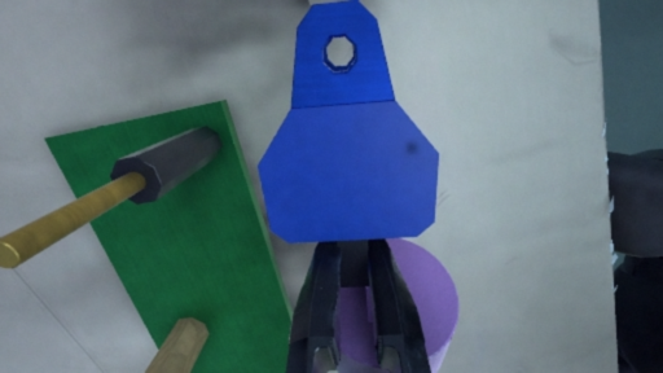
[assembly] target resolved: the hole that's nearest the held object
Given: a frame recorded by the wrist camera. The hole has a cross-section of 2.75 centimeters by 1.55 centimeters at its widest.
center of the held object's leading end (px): (354, 268)
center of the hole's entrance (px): (383, 290)
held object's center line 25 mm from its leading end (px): (351, 219)
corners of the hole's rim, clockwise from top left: (364, 264), (397, 263), (407, 321), (368, 322)
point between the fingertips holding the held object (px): (351, 226)
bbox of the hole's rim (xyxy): [364, 263, 407, 322]
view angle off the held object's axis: 50°
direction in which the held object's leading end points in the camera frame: [0.09, 0.90, 0.43]
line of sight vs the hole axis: 30°
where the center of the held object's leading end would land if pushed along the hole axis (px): (355, 276)

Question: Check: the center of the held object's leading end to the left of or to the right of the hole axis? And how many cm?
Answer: 1.27 cm left

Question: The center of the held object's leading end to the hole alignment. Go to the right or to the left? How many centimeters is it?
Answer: 1.27 cm right

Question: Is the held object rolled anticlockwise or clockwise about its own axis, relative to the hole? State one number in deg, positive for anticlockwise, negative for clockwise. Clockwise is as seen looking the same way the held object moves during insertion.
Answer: 0

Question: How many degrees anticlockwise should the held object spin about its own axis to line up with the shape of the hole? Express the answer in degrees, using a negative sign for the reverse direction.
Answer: 0

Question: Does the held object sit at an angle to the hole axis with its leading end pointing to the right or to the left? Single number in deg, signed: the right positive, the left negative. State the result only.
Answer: 1

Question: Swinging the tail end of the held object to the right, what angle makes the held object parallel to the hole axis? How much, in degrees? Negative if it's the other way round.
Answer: 1

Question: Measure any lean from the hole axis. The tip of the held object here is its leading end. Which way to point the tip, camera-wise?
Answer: Away from the camera.

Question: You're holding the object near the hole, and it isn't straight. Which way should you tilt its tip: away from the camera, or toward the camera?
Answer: away

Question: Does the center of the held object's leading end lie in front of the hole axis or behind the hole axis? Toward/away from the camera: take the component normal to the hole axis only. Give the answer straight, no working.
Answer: behind

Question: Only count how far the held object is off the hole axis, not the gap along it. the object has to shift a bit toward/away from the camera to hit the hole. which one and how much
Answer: toward, 6.8 mm
